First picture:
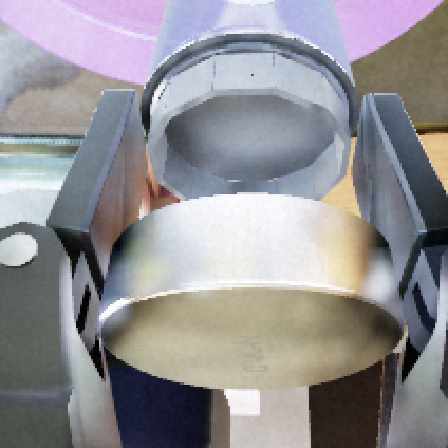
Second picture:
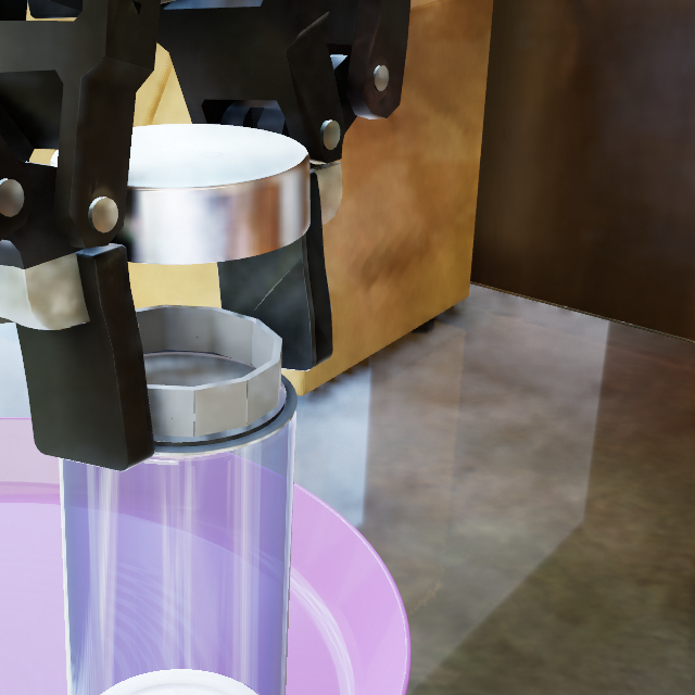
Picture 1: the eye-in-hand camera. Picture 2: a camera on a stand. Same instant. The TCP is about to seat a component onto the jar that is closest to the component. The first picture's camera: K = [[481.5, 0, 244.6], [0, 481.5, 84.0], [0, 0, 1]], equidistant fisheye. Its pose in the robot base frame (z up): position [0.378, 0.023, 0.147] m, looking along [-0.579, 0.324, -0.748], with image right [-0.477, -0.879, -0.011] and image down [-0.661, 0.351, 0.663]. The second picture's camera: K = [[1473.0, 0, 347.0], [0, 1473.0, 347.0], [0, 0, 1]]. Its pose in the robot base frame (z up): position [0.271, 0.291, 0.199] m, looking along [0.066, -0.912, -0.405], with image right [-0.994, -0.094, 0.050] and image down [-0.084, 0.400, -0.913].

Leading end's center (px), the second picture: [183, 224]
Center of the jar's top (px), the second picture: [178, 344]
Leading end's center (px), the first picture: [251, 278]
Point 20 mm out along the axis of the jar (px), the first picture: [248, 261]

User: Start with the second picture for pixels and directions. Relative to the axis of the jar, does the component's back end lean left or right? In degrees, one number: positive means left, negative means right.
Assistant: 2
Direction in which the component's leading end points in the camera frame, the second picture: [-0.01, 0.93, 0.38]
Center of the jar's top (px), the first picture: [249, 163]
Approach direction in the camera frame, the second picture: [-0.05, 0.91, 0.41]

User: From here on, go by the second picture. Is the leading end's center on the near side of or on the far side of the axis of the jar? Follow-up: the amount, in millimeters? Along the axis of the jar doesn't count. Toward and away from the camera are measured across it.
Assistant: 0.2 mm to the near side

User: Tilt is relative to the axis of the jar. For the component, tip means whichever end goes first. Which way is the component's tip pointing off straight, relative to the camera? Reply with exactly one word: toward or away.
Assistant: toward

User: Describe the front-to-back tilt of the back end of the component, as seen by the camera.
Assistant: Leaning away from the camera
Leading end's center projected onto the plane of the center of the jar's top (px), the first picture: [251, 165]
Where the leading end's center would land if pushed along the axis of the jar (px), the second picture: [182, 345]
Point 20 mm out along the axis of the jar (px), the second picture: [178, 238]
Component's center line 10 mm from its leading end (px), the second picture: [181, 167]

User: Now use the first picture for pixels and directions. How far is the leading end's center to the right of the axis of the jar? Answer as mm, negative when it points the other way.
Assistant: 0.4
